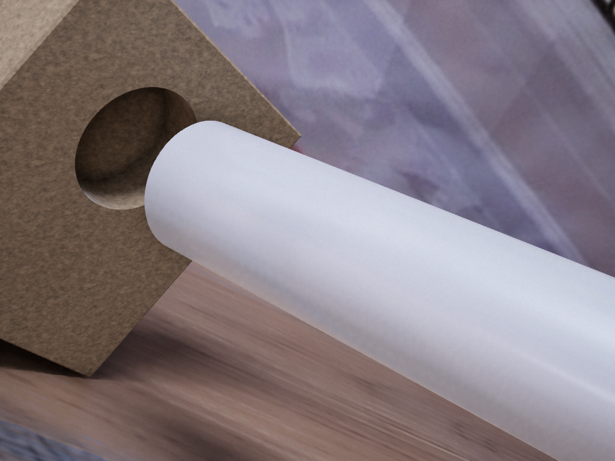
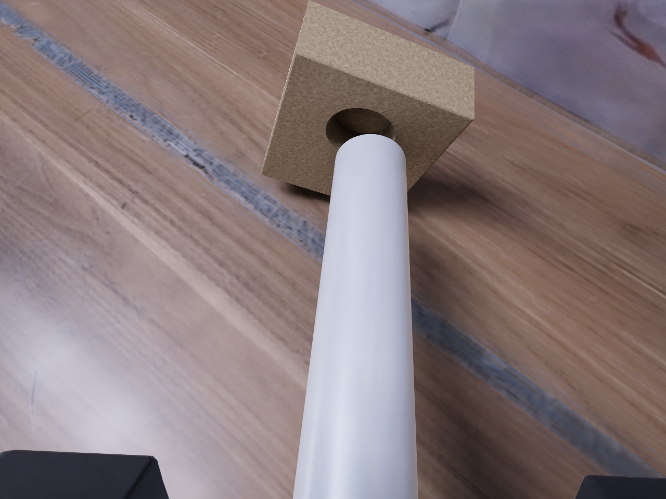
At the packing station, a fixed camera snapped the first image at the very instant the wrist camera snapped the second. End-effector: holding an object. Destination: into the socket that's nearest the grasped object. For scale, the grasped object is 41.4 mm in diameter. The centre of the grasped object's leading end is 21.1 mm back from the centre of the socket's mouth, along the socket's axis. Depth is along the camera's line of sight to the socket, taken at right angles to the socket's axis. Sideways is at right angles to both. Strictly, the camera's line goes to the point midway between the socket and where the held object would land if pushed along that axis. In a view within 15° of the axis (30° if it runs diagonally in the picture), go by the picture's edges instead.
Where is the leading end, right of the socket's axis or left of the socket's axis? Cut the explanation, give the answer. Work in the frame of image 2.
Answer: right

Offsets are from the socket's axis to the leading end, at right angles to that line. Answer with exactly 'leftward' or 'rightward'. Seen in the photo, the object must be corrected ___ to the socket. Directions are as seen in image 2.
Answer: leftward

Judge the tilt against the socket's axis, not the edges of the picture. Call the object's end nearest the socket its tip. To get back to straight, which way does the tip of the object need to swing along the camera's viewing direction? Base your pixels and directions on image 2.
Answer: Toward the camera

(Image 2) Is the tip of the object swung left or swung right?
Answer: It's swung left.

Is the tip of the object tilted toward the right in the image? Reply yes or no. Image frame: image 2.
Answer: no

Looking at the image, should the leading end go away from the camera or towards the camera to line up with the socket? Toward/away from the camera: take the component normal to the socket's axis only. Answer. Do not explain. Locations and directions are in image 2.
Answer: away
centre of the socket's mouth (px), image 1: [138, 150]
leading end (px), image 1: [195, 184]
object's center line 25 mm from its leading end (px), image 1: [251, 211]
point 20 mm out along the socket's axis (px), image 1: [171, 181]
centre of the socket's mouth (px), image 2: [360, 134]
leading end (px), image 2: [370, 161]
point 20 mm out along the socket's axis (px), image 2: [356, 159]
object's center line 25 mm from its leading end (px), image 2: [369, 190]
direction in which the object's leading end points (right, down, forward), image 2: [0.08, -0.78, 0.62]
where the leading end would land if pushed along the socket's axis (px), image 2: [374, 134]
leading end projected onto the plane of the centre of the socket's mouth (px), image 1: [161, 152]

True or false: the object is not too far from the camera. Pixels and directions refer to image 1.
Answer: False
